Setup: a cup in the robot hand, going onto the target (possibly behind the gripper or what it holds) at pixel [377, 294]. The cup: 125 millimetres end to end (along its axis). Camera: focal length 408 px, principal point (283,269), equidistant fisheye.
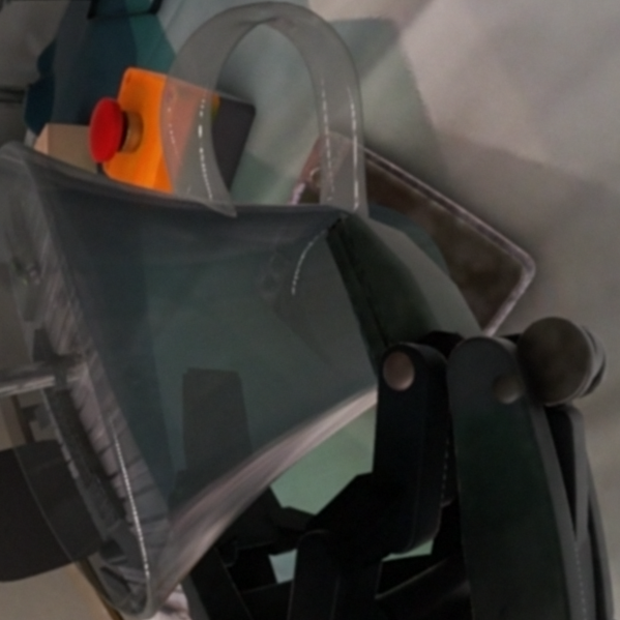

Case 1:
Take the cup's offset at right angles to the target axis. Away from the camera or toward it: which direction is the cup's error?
Toward the camera.
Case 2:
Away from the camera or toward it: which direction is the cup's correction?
Away from the camera.
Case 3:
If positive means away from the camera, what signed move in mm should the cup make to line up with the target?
+12 mm
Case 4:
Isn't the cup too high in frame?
Yes
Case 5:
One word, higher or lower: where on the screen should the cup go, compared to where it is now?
lower
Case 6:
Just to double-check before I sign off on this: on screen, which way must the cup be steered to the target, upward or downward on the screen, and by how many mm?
Downward, 1 mm
